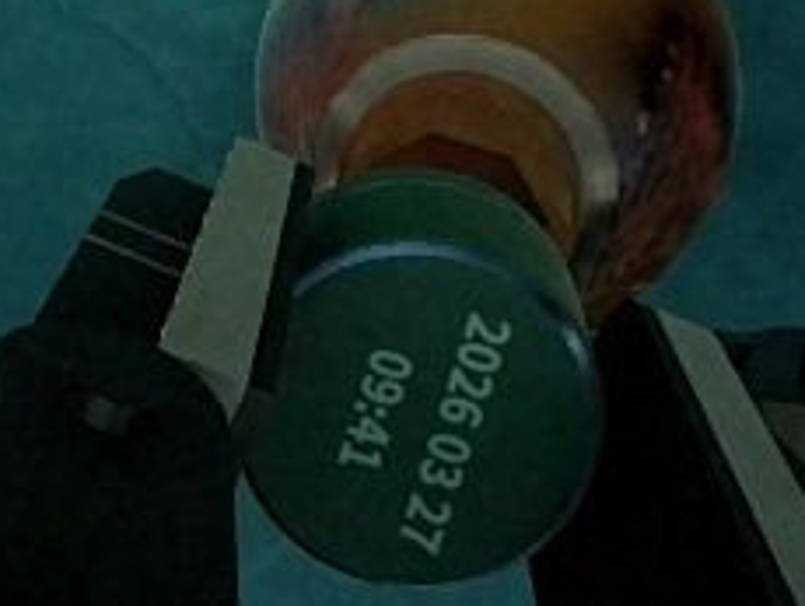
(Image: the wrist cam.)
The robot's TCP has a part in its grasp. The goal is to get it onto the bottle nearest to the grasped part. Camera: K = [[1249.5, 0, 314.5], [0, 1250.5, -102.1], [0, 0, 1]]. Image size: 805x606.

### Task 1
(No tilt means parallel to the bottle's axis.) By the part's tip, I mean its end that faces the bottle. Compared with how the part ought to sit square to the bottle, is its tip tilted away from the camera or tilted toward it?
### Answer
Away from the camera
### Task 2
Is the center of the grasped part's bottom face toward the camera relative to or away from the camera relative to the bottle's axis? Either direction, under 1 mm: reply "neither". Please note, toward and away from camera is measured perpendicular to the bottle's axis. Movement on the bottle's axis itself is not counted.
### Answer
away
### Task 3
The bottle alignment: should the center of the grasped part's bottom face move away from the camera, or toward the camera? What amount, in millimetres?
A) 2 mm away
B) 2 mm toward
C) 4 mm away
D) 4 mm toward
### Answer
D
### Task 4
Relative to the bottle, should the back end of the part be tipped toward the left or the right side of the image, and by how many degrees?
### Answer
Toward the left side, 7.7 degrees
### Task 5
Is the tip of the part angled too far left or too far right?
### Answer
Too far left
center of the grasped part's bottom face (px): [412, 326]
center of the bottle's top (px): [445, 235]
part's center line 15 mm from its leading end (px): [414, 418]
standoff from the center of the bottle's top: 12 mm
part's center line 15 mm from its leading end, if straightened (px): [386, 416]
